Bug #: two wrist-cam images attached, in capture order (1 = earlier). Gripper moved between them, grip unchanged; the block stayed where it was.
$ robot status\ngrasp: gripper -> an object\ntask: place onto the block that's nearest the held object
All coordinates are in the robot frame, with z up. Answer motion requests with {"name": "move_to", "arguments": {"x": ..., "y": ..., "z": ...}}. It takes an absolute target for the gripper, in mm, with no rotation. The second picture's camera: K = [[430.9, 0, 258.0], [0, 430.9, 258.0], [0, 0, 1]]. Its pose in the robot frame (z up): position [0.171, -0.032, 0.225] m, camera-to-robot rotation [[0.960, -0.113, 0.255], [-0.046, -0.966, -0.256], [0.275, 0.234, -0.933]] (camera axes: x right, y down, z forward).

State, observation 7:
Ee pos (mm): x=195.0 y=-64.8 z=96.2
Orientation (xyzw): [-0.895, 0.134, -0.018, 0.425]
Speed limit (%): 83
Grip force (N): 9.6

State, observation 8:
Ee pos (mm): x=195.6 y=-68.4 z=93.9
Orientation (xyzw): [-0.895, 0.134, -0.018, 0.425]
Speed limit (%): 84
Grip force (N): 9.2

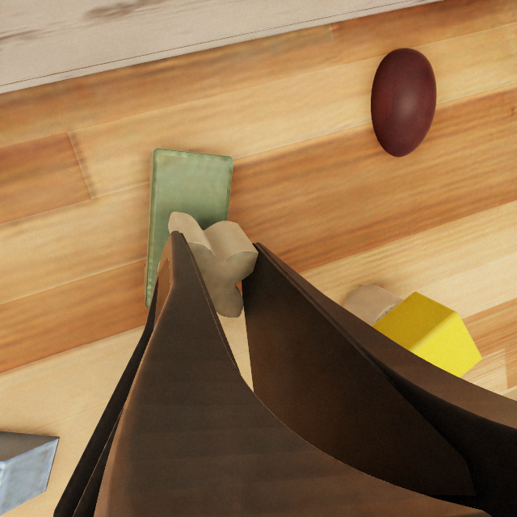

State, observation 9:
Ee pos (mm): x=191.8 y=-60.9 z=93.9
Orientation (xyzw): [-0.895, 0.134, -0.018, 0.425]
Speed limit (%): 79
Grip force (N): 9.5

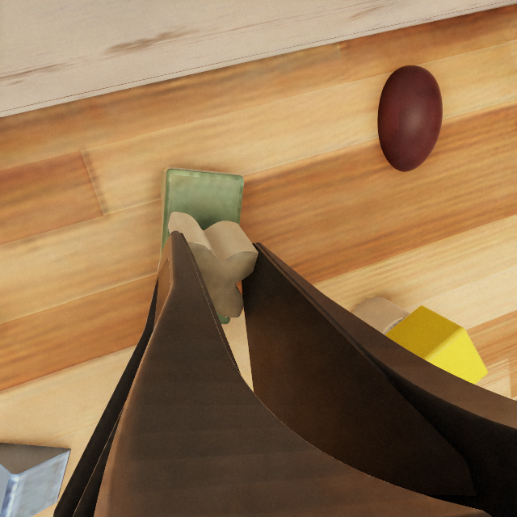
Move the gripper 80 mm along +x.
{"name": "move_to", "arguments": {"x": 271.8, "y": -60.9, "z": 93.9}}

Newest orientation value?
[-0.895, 0.134, -0.018, 0.425]
